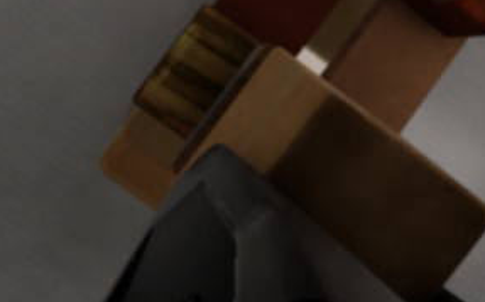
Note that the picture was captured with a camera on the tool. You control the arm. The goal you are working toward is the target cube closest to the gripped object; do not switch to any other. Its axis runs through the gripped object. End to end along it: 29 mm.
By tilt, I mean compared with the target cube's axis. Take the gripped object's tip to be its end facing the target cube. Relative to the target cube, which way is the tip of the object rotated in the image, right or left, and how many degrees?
Left, 6 degrees
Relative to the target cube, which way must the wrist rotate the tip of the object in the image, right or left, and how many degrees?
Right, 6 degrees
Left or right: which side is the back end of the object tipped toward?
Right
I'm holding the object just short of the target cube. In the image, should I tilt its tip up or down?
Down
